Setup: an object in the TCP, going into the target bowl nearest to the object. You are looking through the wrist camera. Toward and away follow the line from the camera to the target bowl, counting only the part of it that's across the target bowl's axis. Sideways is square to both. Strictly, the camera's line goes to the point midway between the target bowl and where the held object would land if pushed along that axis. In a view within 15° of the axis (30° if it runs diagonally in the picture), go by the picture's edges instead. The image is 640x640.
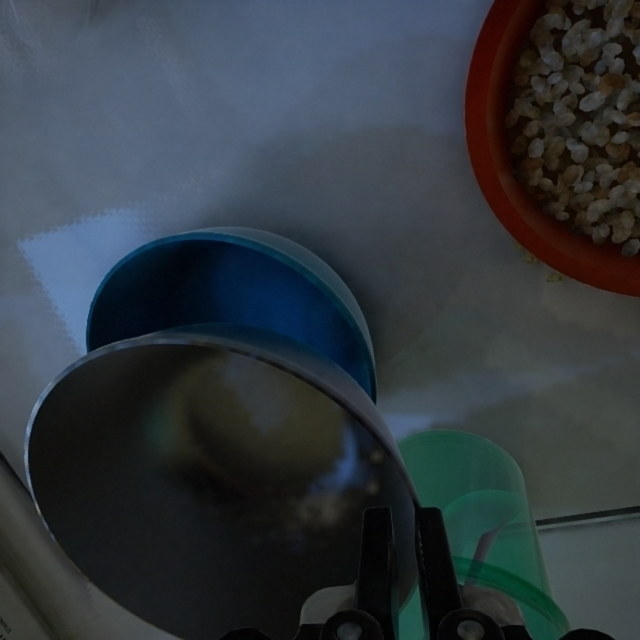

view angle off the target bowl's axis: 38°
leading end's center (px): (262, 423)
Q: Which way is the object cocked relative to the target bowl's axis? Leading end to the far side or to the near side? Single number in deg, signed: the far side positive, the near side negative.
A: 1
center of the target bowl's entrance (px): (224, 379)
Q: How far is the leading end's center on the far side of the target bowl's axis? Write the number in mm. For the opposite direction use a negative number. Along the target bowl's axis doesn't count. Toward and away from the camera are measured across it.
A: 5
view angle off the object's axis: 38°
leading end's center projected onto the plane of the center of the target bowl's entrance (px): (265, 418)
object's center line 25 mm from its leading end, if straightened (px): (238, 466)
